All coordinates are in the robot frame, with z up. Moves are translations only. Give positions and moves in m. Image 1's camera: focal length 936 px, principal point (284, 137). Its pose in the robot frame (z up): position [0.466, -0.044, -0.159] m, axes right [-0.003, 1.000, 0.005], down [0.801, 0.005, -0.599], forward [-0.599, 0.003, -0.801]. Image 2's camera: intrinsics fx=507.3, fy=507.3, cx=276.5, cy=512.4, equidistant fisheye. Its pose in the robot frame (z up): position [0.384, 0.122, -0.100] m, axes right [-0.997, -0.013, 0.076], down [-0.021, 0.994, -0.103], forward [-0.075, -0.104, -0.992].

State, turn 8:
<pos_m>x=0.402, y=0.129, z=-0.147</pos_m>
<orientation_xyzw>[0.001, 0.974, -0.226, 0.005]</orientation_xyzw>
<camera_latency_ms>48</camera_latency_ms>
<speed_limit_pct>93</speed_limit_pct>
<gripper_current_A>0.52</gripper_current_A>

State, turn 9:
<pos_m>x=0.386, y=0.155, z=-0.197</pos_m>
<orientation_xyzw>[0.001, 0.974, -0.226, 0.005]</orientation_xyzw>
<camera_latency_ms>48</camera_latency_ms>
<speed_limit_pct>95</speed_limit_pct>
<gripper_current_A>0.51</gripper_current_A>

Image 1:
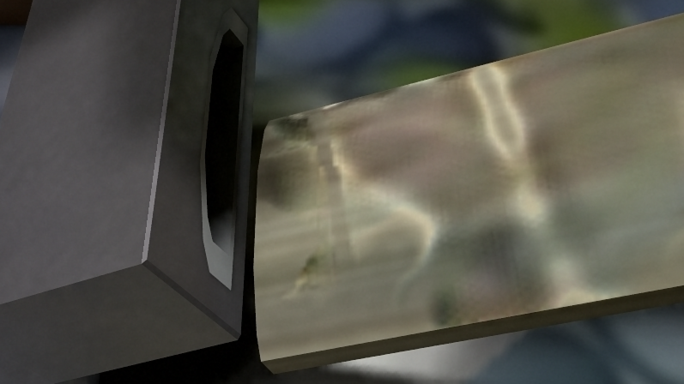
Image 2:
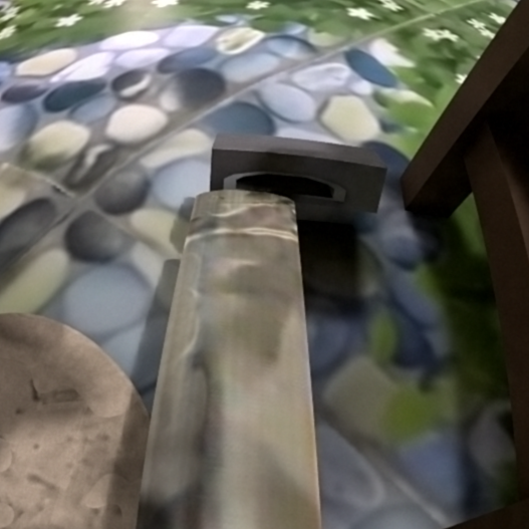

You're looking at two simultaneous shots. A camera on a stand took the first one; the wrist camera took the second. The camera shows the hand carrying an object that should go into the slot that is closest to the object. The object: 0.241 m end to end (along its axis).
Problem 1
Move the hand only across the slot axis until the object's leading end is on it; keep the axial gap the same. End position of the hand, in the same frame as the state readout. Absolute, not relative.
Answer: x=0.367, y=0.152, z=-0.191
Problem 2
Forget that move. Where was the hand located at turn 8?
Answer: x=0.402, y=0.129, z=-0.147
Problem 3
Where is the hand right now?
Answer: x=0.386, y=0.155, z=-0.197
